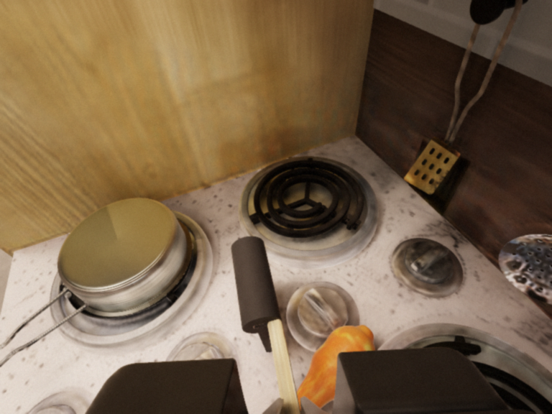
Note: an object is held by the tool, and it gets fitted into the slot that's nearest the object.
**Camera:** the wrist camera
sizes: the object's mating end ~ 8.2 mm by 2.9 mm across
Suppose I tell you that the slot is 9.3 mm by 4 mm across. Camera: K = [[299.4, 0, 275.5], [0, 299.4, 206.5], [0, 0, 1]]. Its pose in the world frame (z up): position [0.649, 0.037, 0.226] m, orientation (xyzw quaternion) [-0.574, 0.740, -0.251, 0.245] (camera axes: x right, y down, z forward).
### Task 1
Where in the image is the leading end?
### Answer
[274, 321]

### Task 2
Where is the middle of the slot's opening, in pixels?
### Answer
[262, 325]

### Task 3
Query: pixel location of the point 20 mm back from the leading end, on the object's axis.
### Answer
[281, 359]

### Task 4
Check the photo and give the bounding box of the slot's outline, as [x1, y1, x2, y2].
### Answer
[253, 322, 270, 328]

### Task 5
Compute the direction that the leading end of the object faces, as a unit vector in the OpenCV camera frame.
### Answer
[-0.20, -0.74, 0.65]

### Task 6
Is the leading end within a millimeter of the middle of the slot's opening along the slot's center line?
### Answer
Yes

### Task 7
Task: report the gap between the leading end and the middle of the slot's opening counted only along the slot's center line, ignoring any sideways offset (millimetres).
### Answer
1

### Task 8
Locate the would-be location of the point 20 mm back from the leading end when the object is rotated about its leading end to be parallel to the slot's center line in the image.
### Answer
[282, 358]

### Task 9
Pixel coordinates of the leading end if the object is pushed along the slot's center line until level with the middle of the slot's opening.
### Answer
[274, 320]

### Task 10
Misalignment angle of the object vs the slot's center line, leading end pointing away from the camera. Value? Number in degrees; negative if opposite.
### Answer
0

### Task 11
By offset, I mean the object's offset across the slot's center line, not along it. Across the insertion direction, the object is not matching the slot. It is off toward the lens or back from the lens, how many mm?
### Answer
Toward the lens, 4 mm.

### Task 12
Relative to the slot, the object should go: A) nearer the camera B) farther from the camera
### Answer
B

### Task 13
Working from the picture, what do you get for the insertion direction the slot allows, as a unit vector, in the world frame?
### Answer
[1.00, -0.01, 0.00]

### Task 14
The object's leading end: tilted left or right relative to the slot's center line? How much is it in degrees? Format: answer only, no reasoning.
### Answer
1° right

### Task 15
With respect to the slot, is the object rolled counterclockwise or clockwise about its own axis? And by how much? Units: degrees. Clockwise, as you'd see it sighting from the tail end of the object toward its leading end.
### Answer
Hard to tell from this view: probably between 0° and 32° counterclockwise. I'd look again from closer, or from another side.

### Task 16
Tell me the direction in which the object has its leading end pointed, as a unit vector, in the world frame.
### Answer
[1.00, -0.03, 0.00]

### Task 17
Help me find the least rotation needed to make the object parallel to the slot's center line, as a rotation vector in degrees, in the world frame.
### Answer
[0, 0, 1]

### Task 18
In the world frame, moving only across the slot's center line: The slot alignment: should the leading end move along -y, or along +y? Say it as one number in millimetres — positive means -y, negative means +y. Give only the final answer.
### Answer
-7
